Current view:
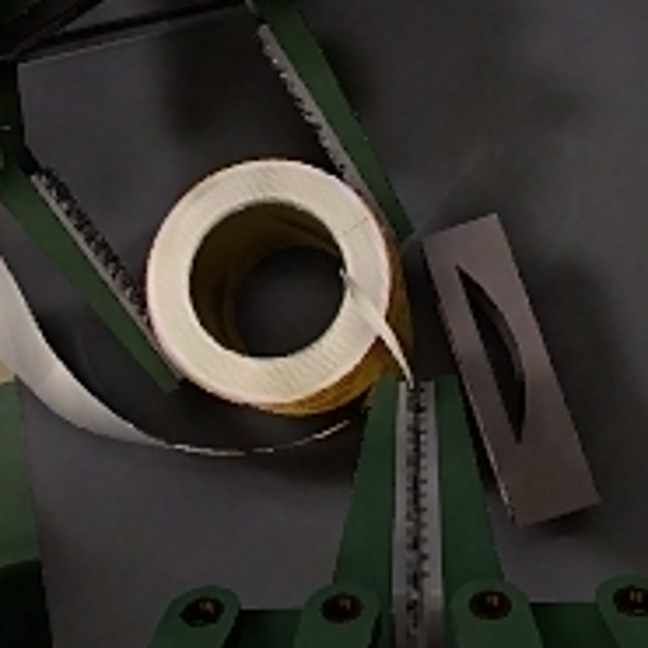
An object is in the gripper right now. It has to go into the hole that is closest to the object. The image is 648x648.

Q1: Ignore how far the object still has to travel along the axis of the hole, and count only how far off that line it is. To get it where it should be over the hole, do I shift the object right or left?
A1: right

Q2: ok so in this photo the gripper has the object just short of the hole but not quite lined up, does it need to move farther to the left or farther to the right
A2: farther to the right

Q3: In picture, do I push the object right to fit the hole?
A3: Yes

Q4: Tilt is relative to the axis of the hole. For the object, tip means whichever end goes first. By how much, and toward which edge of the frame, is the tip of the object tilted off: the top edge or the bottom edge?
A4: 2.5° toward the bottom edge

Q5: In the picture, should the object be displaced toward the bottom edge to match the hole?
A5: No
